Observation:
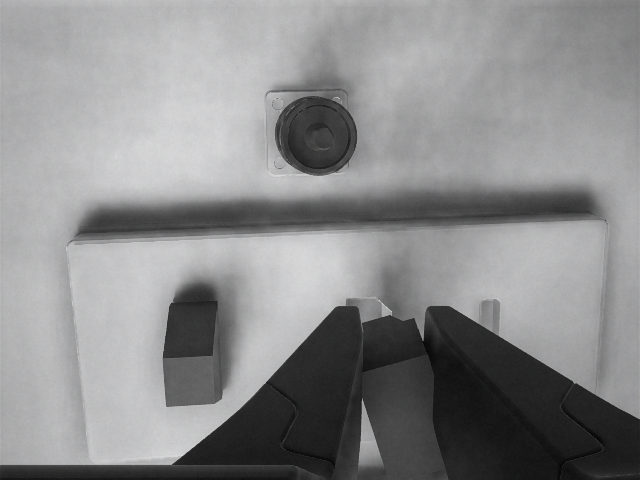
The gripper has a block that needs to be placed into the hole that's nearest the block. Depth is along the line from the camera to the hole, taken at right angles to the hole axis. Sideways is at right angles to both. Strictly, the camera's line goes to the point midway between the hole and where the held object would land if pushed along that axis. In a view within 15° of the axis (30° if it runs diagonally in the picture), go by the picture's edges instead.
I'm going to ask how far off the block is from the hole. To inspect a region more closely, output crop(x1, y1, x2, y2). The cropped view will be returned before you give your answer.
crop(280, 260, 470, 450)
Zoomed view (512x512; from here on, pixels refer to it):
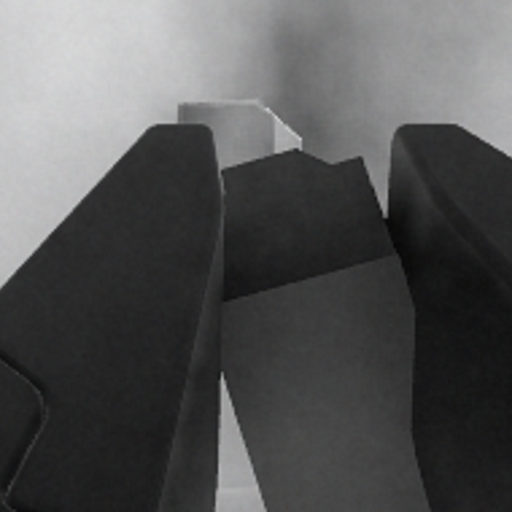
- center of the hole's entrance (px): (236, 209)
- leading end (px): (301, 253)
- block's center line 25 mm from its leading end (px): (343, 424)
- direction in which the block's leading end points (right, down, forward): [0.01, -0.24, 0.97]
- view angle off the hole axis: 22.8°
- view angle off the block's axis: 25.2°
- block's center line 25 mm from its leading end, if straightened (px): (388, 407)
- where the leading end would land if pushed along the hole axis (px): (275, 205)

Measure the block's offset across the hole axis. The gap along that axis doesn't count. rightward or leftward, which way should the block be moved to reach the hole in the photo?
leftward

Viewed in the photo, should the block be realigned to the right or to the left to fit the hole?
Left

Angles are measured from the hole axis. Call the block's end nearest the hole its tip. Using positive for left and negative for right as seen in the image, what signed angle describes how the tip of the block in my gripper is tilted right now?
-6.8°

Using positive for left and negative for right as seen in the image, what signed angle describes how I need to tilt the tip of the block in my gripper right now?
6.8°
